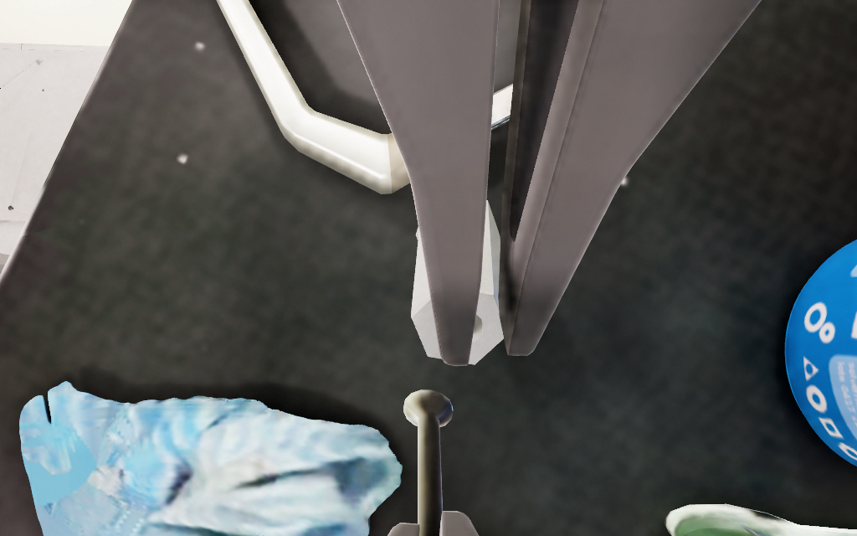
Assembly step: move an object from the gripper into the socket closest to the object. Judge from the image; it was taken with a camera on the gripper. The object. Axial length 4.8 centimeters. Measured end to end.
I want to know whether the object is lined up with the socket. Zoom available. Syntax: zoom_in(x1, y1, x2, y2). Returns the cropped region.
zoom_in(260, 196, 600, 536)
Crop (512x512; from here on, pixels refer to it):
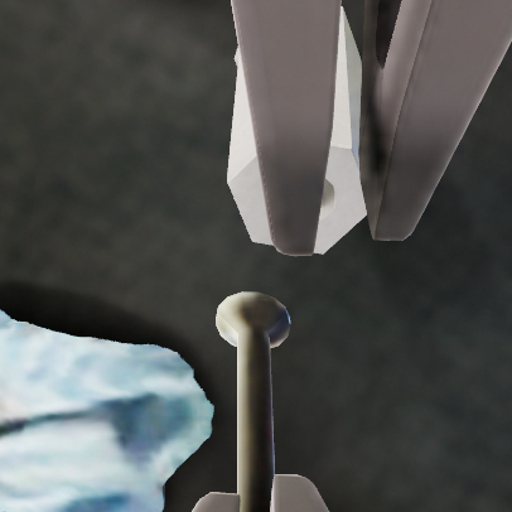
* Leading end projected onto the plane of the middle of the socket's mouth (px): x=260, y=178
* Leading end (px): x=253, y=316
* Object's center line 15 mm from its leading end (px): x=249, y=410
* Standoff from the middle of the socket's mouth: 28.2 mm
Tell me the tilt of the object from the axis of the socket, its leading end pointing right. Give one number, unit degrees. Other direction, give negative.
-1
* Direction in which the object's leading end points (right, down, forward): [0.02, -0.47, 0.88]
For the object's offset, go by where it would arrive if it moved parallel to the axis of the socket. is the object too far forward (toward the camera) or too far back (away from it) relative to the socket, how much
too far forward, 2.5 mm
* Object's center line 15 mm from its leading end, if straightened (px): x=248, y=411
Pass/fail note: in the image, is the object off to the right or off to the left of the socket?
Off to the left
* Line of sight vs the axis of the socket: 33 degrees
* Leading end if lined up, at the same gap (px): x=300, y=336
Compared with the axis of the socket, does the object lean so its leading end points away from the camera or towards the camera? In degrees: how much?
1 degree away
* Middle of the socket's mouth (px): x=300, y=196
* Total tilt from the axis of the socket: 1 degree
